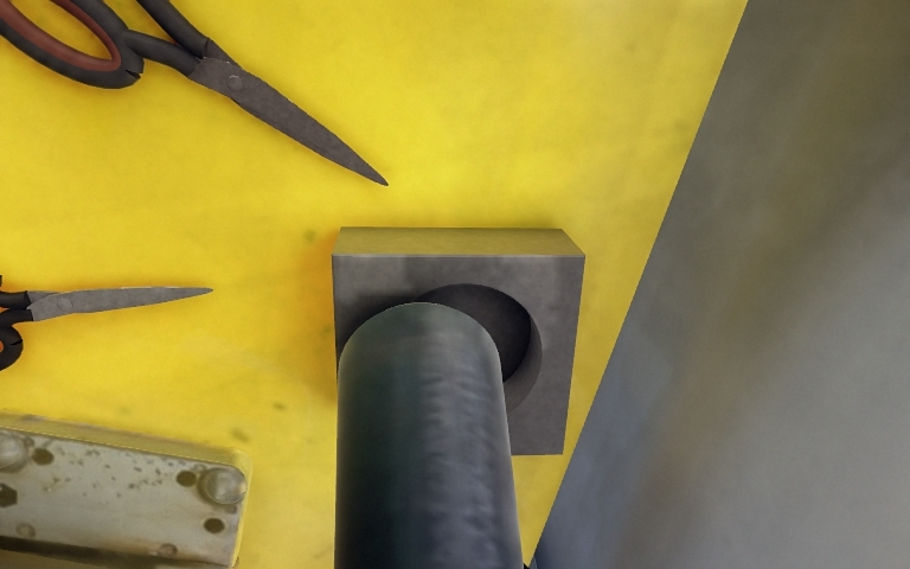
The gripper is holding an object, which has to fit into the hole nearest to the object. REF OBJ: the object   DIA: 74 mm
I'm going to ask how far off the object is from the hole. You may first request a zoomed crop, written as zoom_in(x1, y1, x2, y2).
zoom_in(190, 139, 620, 569)
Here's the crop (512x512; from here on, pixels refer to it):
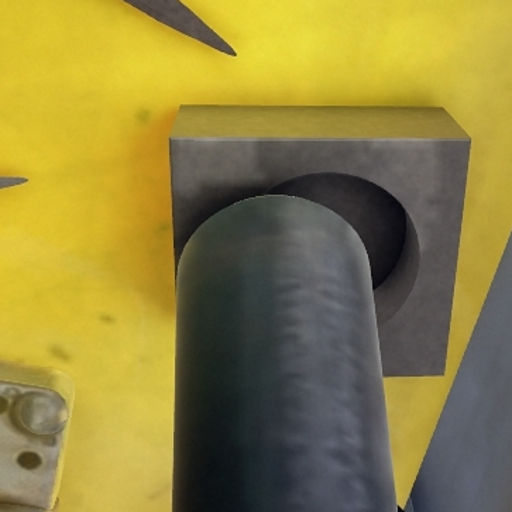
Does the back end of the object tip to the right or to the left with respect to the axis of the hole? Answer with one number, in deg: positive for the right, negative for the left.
-1
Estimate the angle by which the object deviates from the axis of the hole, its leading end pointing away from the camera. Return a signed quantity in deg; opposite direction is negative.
-5
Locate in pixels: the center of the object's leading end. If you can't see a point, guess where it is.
[274, 273]
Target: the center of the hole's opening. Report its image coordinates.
[324, 263]
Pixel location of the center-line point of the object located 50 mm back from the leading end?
[278, 360]
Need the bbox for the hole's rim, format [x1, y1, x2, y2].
[226, 172, 419, 345]
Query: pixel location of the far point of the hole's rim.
[333, 345]
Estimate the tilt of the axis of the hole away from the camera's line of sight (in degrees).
29°
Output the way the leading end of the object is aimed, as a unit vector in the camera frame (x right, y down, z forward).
[-0.08, -0.44, 0.90]
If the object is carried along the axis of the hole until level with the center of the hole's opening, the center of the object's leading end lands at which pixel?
[274, 267]
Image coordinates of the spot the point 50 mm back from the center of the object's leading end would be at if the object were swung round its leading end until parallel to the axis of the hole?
[278, 349]
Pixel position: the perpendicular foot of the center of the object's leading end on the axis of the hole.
[325, 269]
